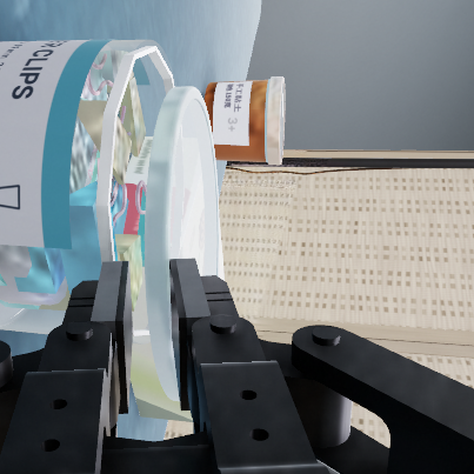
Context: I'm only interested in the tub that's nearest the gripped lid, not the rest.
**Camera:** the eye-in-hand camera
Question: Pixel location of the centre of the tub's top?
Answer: (155, 197)
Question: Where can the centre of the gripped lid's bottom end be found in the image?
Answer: (182, 243)
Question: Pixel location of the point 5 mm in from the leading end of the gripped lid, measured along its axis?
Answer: (196, 243)
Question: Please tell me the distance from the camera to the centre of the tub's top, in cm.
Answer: 20.5 cm
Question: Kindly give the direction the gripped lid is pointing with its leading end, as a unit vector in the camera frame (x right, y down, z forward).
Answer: [-0.98, 0.00, 0.21]
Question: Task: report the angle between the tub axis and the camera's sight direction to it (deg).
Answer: 75 degrees
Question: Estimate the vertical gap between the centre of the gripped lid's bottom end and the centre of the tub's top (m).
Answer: 0.0089 m
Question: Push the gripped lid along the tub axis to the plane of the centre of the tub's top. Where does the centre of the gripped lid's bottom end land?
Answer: (156, 242)
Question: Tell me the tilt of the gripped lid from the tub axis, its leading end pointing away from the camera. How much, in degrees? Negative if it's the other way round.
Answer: -1
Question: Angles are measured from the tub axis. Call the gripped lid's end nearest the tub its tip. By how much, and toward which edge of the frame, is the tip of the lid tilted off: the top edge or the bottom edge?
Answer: 2° toward the bottom edge
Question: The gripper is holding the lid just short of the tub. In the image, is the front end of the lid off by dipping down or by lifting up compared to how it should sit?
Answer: down
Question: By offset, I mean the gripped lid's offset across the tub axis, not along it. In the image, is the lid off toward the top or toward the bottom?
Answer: Bottom
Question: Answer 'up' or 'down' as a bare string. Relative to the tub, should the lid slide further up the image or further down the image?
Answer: up
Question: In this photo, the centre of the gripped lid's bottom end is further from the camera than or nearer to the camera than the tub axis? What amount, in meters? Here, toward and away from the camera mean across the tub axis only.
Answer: further, 0.0038 m
